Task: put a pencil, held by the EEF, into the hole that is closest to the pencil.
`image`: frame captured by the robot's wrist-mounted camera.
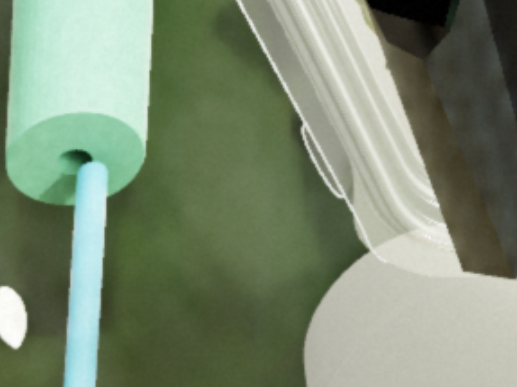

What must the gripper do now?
Tilt the pencil's tail end 6° to the far side, pivoting on its leading end. Move the pencil 4.2 mm left. Then push it straight in.

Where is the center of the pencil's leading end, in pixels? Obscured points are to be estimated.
(92, 170)

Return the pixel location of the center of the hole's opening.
(74, 162)

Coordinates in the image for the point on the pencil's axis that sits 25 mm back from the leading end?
(86, 274)

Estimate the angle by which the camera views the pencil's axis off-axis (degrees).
50°

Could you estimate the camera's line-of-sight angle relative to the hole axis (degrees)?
56°

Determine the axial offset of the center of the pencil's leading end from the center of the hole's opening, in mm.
2.1 mm

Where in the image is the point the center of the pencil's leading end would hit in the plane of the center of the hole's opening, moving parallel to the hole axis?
(93, 161)

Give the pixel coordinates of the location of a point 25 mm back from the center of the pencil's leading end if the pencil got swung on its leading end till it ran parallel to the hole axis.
(87, 280)

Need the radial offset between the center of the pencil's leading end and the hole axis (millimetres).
4.2 mm
